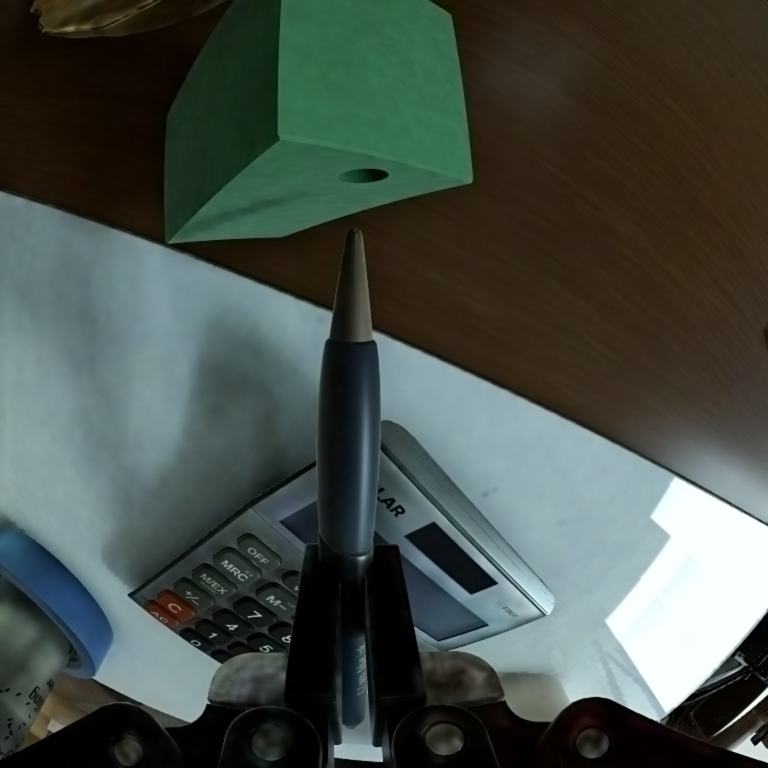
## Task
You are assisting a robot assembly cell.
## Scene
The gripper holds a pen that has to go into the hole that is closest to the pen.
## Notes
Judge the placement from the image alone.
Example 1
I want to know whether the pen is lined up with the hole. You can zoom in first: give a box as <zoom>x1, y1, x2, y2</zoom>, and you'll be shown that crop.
<zoom>180, 120, 500, 440</zoom>
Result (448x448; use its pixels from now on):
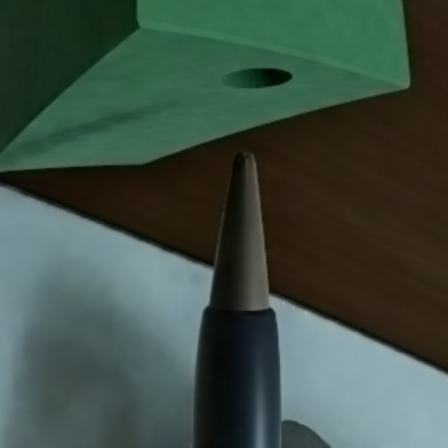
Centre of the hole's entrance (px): [256, 78]
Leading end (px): [244, 151]
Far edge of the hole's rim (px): [256, 88]
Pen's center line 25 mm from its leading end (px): [234, 381]
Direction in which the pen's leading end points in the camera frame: [0.06, -0.96, -0.26]
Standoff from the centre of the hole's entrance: 7 mm
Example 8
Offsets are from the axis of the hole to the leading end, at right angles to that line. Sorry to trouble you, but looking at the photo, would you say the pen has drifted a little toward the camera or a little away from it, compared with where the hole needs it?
away
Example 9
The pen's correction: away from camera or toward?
Toward the camera.
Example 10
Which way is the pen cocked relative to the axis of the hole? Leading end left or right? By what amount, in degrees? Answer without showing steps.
Right, 6.6°
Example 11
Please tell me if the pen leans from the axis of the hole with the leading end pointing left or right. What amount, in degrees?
Right, 6.6°
